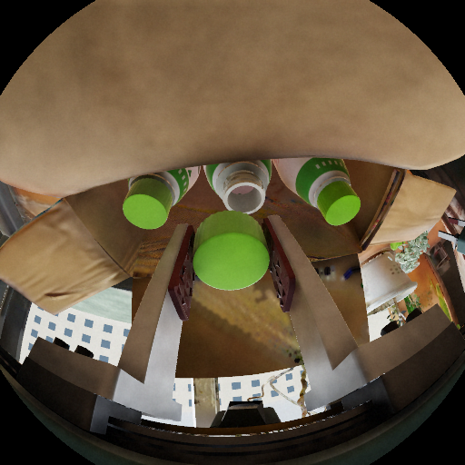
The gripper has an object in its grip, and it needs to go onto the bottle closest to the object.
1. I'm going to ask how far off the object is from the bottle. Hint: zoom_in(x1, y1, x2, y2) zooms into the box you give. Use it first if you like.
zoom_in(130, 130, 280, 280)
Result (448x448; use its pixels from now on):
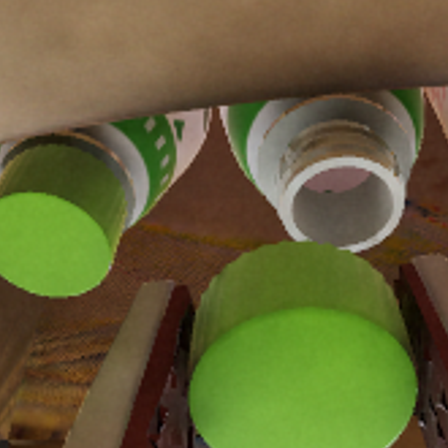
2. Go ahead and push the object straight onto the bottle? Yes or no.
No. Swing the object's rear end 16° away from the viewer, pivoting on its leading end. Move the object 10.4 mm to the right and 4.2 mm away from the viewer. Then slide it straight on.
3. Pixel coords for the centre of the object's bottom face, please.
(297, 333)
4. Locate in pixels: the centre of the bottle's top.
(343, 208)
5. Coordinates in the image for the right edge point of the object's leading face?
(400, 319)
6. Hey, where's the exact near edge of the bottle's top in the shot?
(338, 156)
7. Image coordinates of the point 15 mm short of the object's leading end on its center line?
(303, 399)
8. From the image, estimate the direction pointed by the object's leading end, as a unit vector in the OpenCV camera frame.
[-0.06, -0.53, 0.84]
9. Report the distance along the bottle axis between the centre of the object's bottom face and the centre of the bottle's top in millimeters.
33.6 mm
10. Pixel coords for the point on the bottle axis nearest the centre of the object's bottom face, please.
(366, 342)
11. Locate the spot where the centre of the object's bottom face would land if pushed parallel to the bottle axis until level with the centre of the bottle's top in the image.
(288, 198)
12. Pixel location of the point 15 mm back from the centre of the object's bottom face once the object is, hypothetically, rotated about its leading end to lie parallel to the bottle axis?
(304, 419)
